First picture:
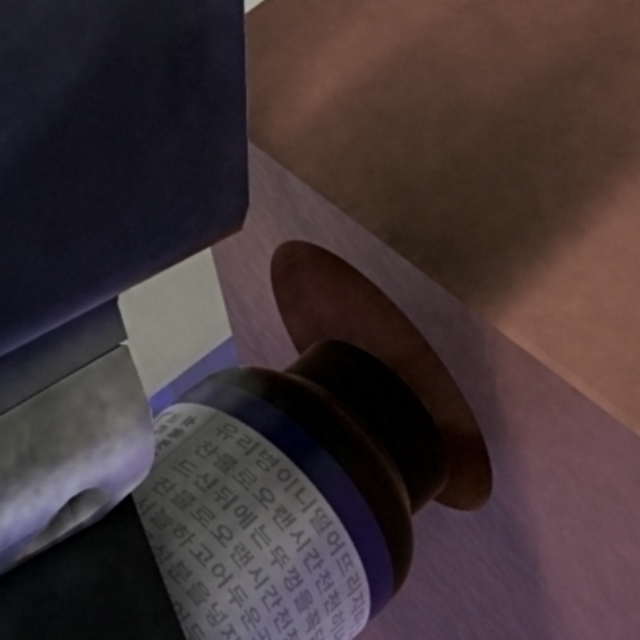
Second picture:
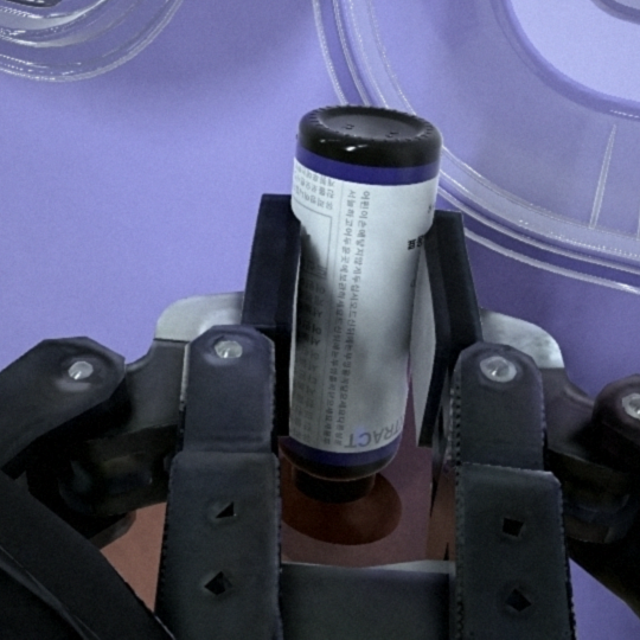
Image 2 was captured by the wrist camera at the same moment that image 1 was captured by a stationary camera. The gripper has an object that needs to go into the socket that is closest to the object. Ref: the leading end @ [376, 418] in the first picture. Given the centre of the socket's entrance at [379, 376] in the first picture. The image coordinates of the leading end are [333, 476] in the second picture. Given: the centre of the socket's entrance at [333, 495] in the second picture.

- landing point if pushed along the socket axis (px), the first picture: [397, 401]
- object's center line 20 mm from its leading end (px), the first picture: [210, 566]

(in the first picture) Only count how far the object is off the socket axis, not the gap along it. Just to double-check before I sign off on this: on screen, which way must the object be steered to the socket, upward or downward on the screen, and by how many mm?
Upward, 3 mm
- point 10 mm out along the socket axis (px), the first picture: [288, 447]
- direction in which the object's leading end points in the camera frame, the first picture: [0.67, -0.56, 0.49]
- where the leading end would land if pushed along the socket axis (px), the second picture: [330, 486]

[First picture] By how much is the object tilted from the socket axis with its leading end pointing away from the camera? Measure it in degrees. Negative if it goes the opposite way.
8

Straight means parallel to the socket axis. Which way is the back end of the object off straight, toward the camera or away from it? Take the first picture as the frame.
Toward the camera, by 8°.
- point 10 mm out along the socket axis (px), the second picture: [345, 453]
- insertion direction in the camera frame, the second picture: [-0.25, 0.87, 0.42]
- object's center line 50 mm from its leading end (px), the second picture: [359, 237]

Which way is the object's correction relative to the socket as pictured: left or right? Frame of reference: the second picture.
Right
